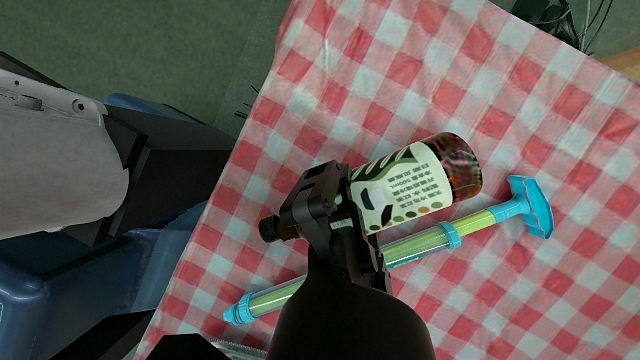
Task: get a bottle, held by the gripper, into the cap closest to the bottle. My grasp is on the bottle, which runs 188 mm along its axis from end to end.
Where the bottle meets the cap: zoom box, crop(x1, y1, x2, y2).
crop(220, 190, 320, 290)
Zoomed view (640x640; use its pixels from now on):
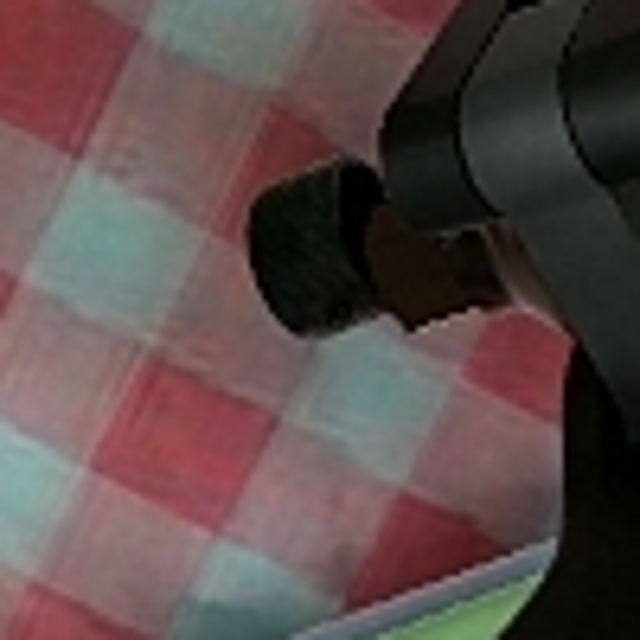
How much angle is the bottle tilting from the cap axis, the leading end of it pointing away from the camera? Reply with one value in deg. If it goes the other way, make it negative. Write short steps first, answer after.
If it were straight, the bottle would be seen about 68° from end-on
It's seen about 64° from end-on
Its rear end leans 68 - 64 = 4° towards the camera, so its leading end points away from the camera
Answer: 4
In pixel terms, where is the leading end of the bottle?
(400, 268)
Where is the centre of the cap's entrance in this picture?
(373, 229)
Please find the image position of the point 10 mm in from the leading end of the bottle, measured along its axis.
(451, 248)
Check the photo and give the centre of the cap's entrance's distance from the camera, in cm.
22.8 cm
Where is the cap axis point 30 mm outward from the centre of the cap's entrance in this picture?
(527, 162)
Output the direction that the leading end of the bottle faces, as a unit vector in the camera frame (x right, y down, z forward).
[-0.90, 0.39, 0.18]
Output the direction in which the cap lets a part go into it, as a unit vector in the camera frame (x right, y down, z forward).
[-0.91, 0.41, 0.11]
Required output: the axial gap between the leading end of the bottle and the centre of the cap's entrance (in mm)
3.2
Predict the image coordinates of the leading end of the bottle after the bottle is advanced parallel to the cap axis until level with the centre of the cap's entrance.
(383, 275)
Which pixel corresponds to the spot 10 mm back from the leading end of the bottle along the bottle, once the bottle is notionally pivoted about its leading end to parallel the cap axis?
(452, 246)
